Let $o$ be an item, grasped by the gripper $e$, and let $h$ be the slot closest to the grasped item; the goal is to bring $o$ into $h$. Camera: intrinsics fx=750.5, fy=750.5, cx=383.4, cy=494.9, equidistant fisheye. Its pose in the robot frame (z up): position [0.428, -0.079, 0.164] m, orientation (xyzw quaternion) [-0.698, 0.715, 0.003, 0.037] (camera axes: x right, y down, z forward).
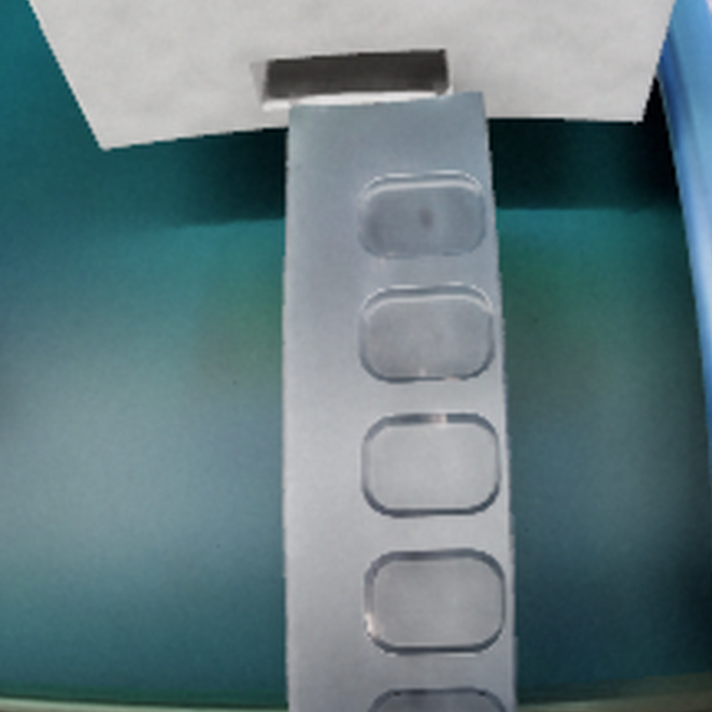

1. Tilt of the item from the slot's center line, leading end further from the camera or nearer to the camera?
nearer
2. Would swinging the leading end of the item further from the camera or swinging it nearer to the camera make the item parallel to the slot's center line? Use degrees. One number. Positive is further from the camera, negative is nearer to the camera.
13
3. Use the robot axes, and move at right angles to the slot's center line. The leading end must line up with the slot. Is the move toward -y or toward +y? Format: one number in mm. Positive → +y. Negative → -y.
6.2
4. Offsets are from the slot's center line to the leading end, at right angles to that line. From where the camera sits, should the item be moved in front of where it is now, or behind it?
in front
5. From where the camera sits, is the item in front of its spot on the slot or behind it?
behind
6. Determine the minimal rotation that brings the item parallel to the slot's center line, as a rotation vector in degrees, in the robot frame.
[0, 13, 0]
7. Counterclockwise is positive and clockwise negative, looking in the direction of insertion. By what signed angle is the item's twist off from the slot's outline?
+4°
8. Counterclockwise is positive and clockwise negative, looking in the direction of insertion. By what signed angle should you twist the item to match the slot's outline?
-4°
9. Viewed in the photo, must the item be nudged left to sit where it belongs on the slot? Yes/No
Yes
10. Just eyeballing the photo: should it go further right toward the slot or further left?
It should go further left.
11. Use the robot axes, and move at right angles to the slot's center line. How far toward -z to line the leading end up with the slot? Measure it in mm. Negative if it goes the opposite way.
-2.2
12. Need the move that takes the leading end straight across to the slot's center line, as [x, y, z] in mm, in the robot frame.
[0.6, 6.2, 2.2]
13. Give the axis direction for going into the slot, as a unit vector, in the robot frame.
[0.96, 0.00, -0.27]
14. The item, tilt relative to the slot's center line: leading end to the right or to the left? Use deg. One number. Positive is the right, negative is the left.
-1
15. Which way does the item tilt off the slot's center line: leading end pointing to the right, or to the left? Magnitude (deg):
1 degree left
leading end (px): (388, 110)
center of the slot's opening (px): (352, 78)
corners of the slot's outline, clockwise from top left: (248, 62), (452, 49), (451, 99), (260, 110)
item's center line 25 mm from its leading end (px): (392, 233)
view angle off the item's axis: 55 degrees
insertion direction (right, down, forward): [-0.01, -0.95, 0.32]
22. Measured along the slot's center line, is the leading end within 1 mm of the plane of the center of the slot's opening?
no
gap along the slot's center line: 6.8 mm
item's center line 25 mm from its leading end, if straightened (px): (389, 215)
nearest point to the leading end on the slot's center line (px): (351, 102)
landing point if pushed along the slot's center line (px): (387, 86)
